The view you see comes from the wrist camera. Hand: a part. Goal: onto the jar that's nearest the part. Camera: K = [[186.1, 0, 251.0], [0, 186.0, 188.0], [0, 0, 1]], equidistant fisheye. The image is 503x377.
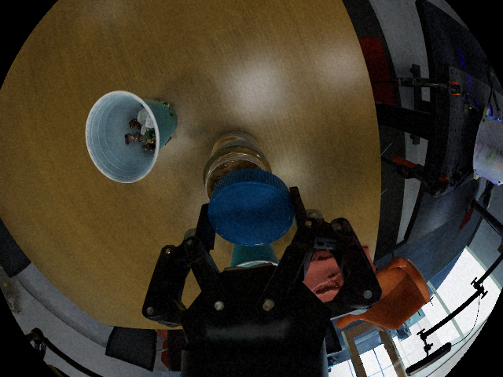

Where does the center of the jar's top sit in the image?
(238, 189)
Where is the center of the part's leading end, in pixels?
(251, 204)
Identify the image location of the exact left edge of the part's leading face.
(211, 205)
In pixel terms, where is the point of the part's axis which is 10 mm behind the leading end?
(250, 211)
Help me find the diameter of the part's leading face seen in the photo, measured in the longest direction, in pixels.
80
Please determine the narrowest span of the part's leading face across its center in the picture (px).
64
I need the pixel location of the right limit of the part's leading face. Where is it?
(291, 203)
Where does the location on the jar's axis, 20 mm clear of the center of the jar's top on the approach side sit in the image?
(238, 200)
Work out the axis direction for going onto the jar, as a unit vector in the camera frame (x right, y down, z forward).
[-0.08, -0.46, 0.88]
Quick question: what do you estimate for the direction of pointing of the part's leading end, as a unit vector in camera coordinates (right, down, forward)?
[0.02, -0.54, 0.84]
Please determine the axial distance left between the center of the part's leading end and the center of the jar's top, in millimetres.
18.2
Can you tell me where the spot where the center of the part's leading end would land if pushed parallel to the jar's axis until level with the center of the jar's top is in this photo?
(249, 194)
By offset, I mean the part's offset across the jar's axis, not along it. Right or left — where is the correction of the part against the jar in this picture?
Left
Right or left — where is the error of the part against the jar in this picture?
Right
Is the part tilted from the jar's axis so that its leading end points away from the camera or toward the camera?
toward
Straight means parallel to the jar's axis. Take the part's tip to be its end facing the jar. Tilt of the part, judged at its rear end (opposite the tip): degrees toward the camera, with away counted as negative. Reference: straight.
-5°
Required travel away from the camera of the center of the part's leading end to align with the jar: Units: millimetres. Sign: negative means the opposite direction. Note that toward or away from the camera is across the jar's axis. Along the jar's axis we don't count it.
-6.8
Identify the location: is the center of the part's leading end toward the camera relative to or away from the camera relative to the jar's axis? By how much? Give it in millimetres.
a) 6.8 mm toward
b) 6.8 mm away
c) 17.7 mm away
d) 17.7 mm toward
b
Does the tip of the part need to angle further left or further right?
Further left
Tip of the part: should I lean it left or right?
Left.
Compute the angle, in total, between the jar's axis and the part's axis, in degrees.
8
